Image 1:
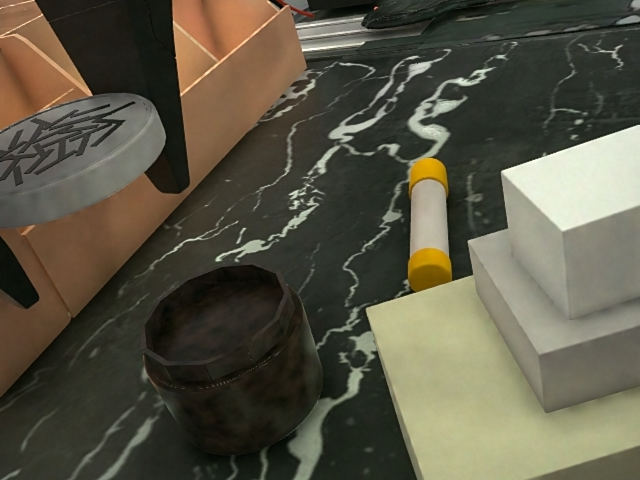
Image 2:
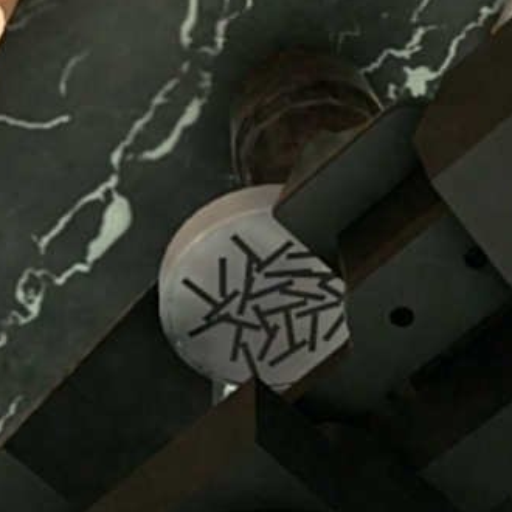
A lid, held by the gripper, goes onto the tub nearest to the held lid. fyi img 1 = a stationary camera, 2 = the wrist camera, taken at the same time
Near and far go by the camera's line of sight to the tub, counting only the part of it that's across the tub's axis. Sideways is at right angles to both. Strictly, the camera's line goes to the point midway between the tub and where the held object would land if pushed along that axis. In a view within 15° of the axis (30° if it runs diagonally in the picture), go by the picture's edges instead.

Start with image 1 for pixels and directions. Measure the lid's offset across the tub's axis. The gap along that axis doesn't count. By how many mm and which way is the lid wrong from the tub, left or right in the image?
16 mm left
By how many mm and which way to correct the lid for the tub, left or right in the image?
16 mm right
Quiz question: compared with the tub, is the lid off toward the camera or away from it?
Away from it
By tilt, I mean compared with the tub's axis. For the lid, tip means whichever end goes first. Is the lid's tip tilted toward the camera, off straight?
No.
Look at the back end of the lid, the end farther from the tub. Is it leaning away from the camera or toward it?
Toward it
